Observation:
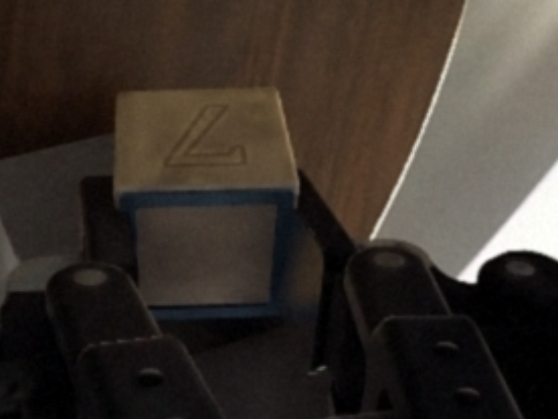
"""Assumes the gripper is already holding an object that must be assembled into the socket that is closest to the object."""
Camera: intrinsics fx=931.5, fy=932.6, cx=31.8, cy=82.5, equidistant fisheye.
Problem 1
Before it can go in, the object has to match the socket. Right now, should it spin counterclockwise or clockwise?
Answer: counterclockwise

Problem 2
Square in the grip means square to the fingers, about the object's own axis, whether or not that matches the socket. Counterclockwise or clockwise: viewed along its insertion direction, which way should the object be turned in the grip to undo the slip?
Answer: It should be turned counterclockwise in the grip.

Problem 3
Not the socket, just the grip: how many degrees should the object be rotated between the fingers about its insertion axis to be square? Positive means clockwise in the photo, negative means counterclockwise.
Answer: -6°

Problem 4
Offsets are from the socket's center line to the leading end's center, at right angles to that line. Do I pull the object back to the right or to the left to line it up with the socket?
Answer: left
